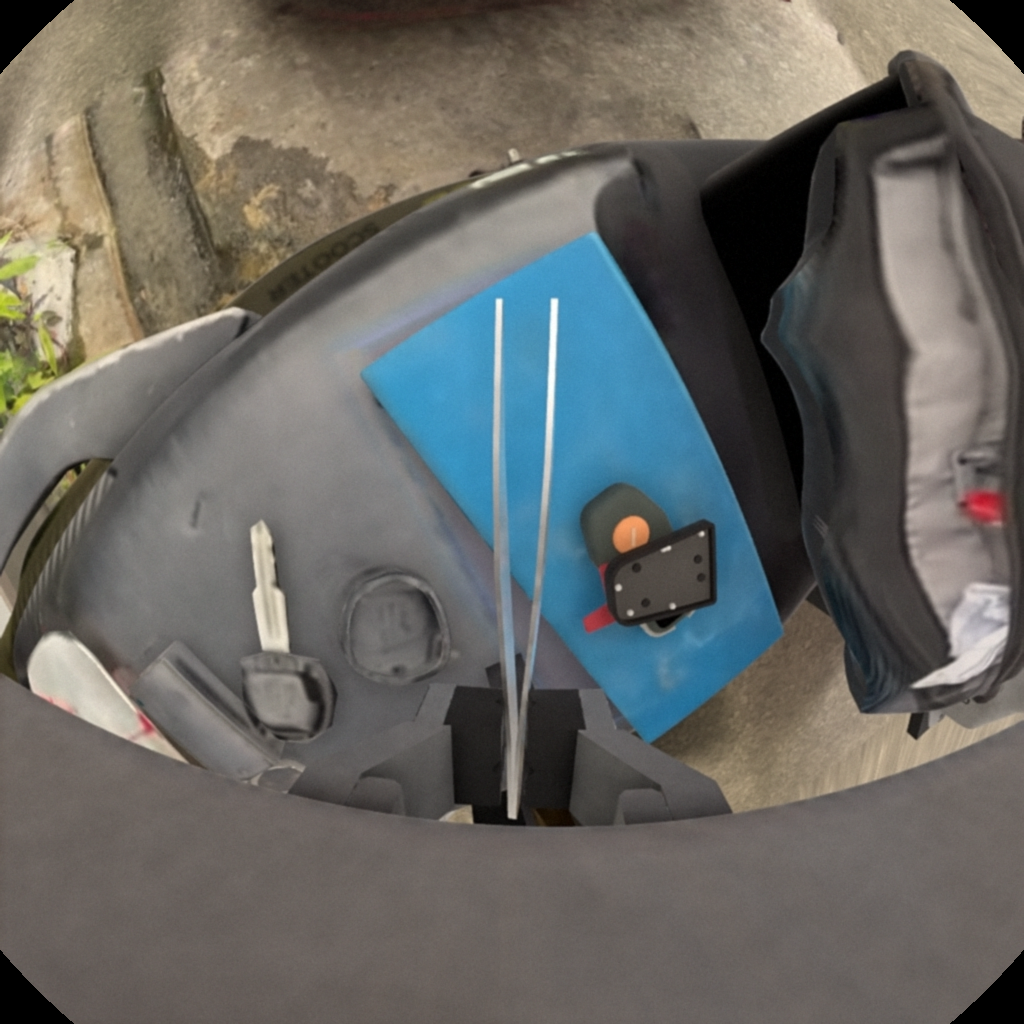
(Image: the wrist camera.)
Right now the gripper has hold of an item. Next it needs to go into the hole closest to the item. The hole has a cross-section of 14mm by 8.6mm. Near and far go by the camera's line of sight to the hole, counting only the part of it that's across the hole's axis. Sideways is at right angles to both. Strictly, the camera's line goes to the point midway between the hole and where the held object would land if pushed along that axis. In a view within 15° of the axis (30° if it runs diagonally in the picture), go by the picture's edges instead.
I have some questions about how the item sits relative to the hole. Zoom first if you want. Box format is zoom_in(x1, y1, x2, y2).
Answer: zoom_in(410, 720, 610, 920)
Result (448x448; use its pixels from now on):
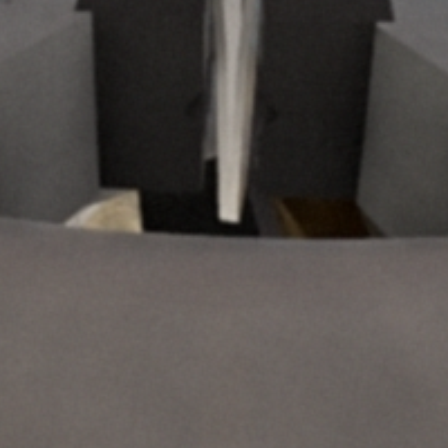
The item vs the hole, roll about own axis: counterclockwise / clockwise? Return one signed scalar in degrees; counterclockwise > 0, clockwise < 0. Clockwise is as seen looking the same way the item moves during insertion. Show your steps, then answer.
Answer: Across its leading end, its midline runs from (225, 201) to (241, 204)
Matched to the hole, that would run from (225, 204) to (241, 201)
So it's rolled about 21° clockwise
Answer: -21
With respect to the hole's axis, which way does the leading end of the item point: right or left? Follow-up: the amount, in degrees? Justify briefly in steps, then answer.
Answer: Leading end at (233, 203)
30 mm back along its center line: (239, 16)
If it were straight, that would be at (109, 37)
The difference has a component of 118.4 px right
At about 10.92 px/mm, that's 118.4 / 10.92 = 10.8 mm
Its tail end leans asin(10.8 / 30) = 21° that way, so its leading end points left
Answer: left, 21°
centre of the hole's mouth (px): (327, 229)
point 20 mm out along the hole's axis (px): (263, 139)
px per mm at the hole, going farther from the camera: 6.9
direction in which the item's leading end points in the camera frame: [-0.01, 0.95, 0.31]
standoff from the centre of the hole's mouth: 10.1 mm
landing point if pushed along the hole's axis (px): (266, 244)
